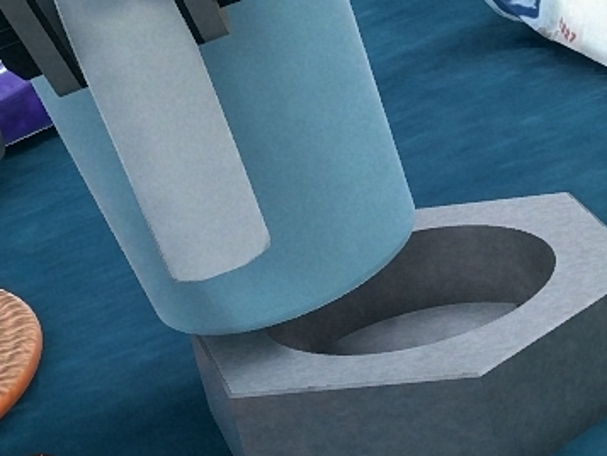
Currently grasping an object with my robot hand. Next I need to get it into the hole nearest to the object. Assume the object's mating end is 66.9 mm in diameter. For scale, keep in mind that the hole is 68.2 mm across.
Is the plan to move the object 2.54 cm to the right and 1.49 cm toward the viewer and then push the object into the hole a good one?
Not yet. Swing the object's upper end 8° to the right, pivoting on its leading end. Then make that move, and slide it straight in.
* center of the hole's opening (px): x=408, y=287
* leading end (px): x=289, y=266
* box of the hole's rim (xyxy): [262, 225, 556, 354]
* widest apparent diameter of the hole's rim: 300 px
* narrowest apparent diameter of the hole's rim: 113 px
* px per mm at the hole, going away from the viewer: 1.7
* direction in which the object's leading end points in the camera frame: [0.36, 0.87, 0.34]
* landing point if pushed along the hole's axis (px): x=295, y=290
